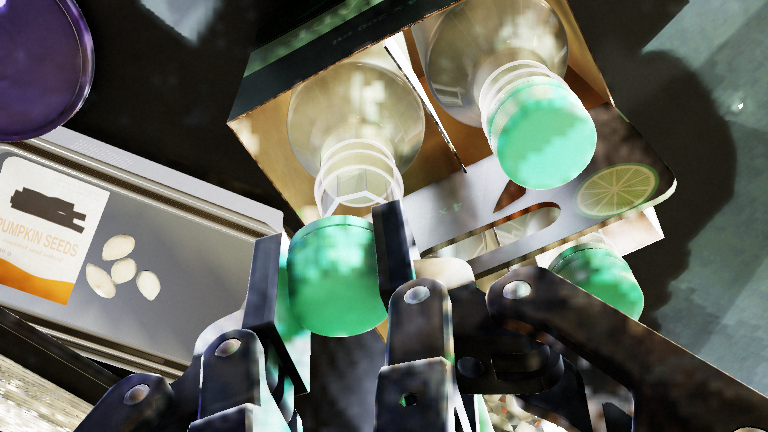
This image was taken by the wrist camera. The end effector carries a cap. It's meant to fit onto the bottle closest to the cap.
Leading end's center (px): (337, 251)
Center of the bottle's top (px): (360, 225)
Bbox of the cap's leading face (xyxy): [287, 214, 387, 285]
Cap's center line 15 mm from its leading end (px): (342, 297)
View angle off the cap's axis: 45 deg
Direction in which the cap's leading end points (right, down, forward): [-0.12, -0.67, 0.73]
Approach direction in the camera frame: [-0.05, -0.50, 0.86]
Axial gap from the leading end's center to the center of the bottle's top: 13.5 mm
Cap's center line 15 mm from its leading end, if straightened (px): (337, 287)
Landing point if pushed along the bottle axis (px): (338, 223)

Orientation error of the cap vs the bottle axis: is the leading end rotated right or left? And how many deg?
Left, 4 deg

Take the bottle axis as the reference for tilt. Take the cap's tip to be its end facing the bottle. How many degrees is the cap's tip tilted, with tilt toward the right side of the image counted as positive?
-4°

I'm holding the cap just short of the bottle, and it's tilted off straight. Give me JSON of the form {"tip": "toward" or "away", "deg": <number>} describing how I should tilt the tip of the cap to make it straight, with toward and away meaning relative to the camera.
{"tip": "away", "deg": 12}

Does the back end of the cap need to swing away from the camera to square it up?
No
